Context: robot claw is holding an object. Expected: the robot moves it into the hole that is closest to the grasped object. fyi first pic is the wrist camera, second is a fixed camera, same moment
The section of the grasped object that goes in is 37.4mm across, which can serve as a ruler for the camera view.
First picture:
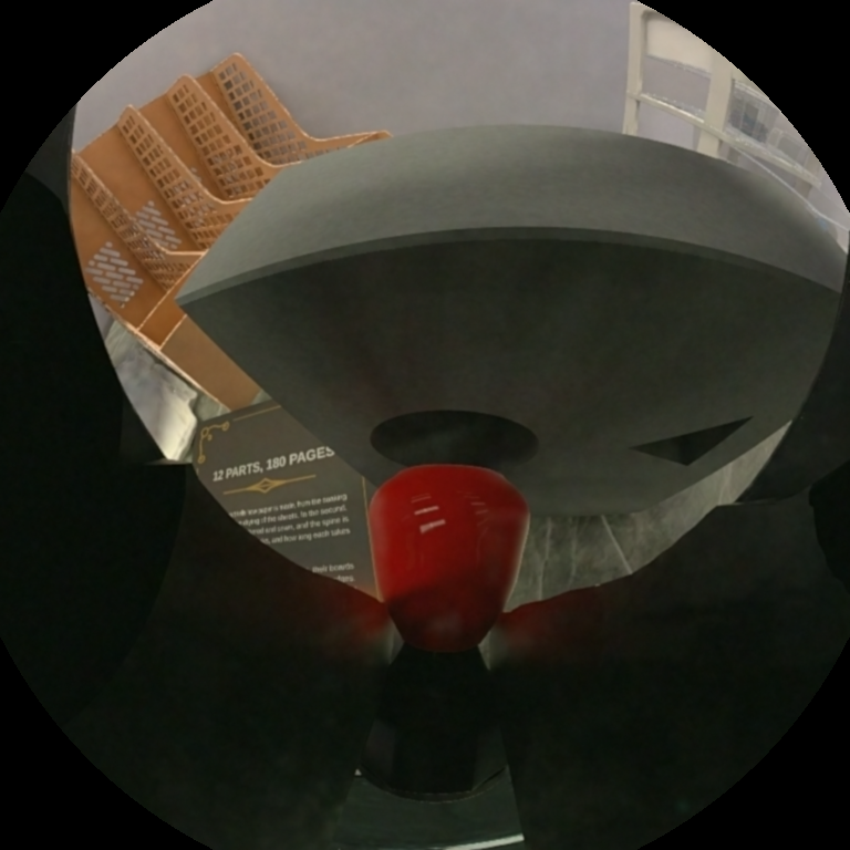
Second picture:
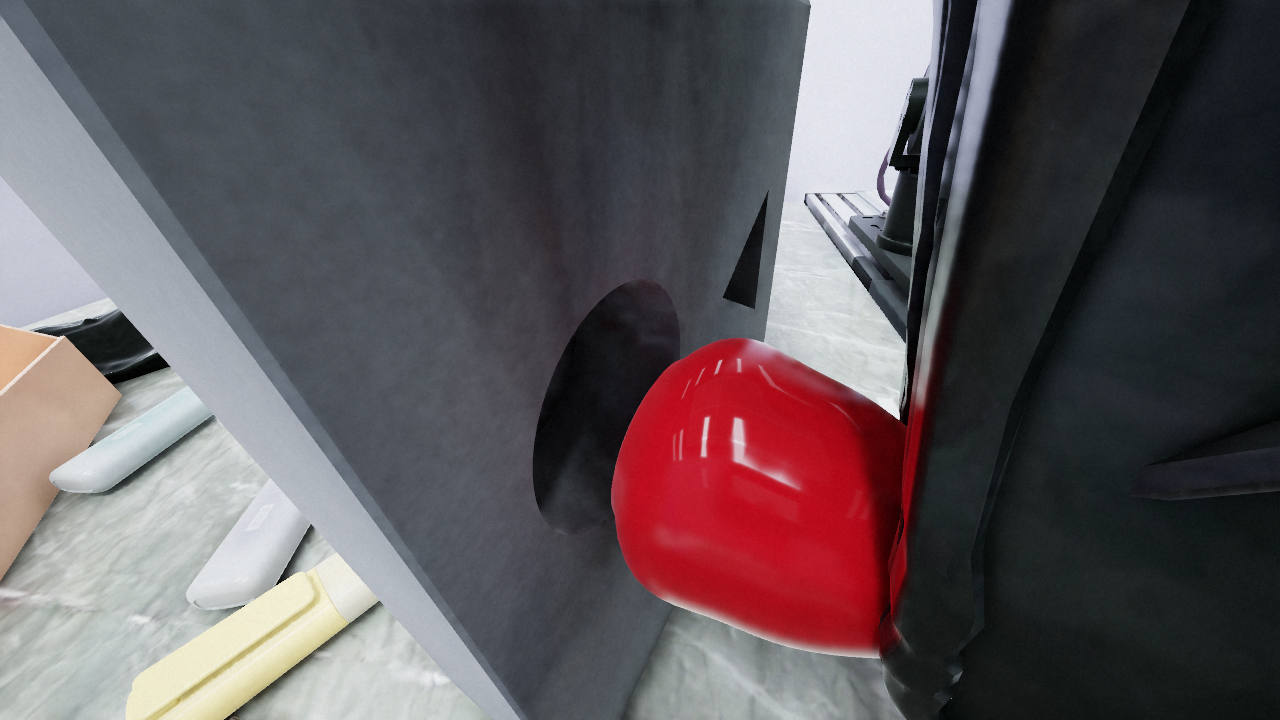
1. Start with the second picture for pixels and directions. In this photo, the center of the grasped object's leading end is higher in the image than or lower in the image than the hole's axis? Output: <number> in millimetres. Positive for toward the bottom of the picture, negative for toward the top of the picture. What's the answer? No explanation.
2.5
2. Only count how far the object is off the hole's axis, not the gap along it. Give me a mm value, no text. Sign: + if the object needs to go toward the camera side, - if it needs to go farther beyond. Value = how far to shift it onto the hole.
1.6
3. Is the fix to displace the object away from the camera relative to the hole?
No
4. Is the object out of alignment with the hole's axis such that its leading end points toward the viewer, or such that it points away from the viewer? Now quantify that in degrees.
toward, 4°
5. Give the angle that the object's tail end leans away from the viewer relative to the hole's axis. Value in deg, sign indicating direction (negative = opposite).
4
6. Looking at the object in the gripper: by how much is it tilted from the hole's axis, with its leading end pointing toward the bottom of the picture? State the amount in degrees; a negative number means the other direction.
-4
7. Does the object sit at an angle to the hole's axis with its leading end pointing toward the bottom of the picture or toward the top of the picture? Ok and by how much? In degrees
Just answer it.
up, 4°
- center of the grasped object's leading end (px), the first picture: x=451, y=470
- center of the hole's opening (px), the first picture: x=454, y=449
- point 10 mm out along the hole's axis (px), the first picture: x=452, y=490
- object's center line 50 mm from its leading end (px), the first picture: x=439, y=671
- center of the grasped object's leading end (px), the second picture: x=647, y=432
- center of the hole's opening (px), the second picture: x=624, y=407
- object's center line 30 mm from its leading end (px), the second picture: x=852, y=527
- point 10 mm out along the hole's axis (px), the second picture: x=681, y=428
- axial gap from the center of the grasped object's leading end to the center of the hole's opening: 4.5 mm
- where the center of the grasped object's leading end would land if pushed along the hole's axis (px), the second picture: x=623, y=423
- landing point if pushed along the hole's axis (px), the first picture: x=452, y=453
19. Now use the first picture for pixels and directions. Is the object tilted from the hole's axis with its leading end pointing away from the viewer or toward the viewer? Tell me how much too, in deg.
toward, 6°
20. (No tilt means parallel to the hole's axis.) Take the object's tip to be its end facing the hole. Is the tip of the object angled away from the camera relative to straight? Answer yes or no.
no
